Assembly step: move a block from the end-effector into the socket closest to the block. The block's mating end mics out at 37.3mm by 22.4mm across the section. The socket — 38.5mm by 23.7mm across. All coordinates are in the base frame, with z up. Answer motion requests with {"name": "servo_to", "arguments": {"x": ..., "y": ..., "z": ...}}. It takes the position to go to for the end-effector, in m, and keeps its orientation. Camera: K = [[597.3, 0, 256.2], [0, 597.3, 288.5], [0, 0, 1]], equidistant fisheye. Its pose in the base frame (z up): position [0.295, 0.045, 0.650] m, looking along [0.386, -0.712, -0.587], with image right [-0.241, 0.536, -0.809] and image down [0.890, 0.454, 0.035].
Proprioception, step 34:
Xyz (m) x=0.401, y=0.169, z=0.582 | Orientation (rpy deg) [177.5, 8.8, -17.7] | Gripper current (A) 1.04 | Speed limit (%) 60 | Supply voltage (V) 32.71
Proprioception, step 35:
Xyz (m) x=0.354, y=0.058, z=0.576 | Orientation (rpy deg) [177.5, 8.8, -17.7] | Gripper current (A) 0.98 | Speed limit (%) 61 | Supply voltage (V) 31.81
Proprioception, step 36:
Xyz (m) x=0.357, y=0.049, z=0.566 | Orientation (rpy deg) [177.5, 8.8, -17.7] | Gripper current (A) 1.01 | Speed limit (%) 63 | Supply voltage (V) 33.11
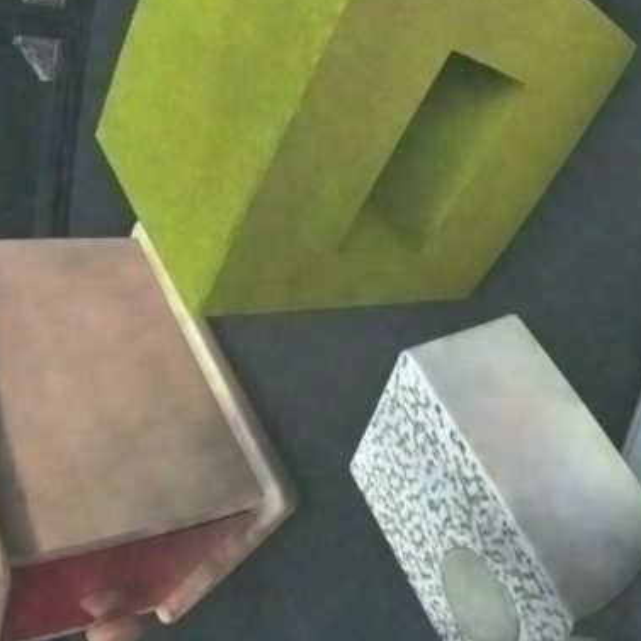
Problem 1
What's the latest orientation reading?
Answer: [177.5, 8.8, -17.7]

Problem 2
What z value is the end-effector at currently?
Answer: 0.566

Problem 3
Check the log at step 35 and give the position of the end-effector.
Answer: x=0.354, y=0.058, z=0.576

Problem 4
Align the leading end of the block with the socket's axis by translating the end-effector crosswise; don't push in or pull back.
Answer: {"name": "servo_to", "arguments": {"x": 0.328, "y": 0.057, "z": 0.565}}
